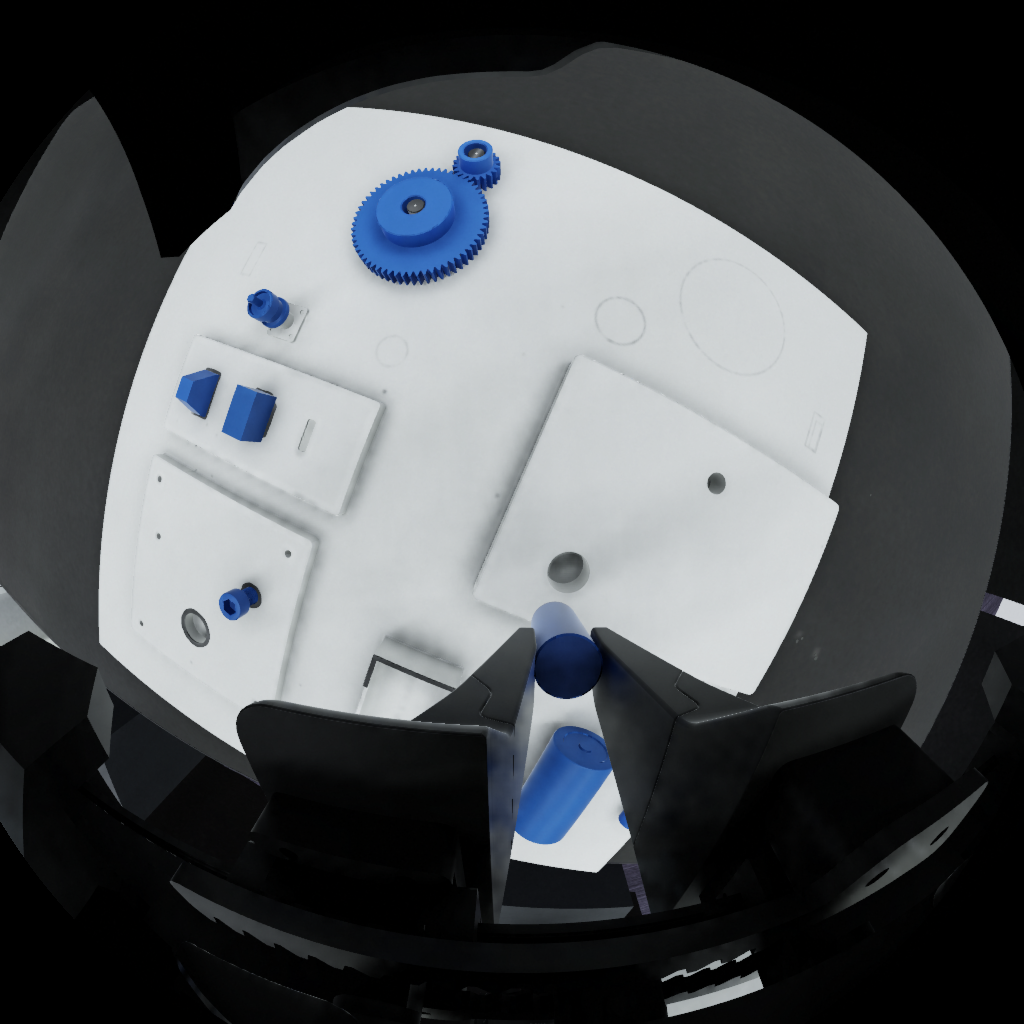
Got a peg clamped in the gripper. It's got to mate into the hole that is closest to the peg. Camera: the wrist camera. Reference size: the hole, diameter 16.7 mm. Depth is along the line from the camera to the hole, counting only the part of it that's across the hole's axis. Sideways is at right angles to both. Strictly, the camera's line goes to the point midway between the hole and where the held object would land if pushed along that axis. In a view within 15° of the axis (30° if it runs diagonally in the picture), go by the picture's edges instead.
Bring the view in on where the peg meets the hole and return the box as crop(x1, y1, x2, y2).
crop(400, 460, 670, 730)
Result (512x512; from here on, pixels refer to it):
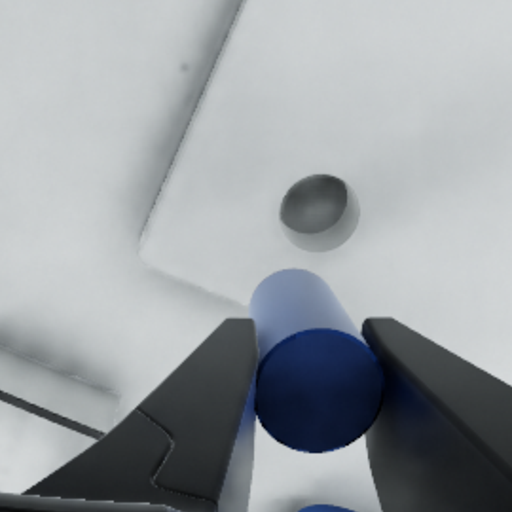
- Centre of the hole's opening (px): [319, 213]
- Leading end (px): [292, 311]
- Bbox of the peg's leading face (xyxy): [248, 268, 336, 353]
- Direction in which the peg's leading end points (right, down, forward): [0.03, 0.07, 1.00]
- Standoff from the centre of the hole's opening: 24.9 mm
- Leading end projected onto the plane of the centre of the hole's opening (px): [279, 267]
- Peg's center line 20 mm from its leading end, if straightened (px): [306, 357]
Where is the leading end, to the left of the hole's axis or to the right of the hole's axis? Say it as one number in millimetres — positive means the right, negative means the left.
-12.2
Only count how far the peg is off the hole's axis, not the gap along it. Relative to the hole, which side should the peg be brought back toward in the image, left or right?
Right
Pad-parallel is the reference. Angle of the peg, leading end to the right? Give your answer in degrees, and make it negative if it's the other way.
+1
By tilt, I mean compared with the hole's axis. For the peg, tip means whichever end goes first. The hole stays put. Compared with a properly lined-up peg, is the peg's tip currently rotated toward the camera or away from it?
The tip is rotated 11° away from the camera.
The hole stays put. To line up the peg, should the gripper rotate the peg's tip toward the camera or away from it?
Rotate the tip 11° toward the camera.
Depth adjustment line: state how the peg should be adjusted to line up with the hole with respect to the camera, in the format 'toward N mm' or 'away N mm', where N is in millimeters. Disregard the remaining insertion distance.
toward 7.3 mm
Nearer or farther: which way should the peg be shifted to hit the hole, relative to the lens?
Nearer
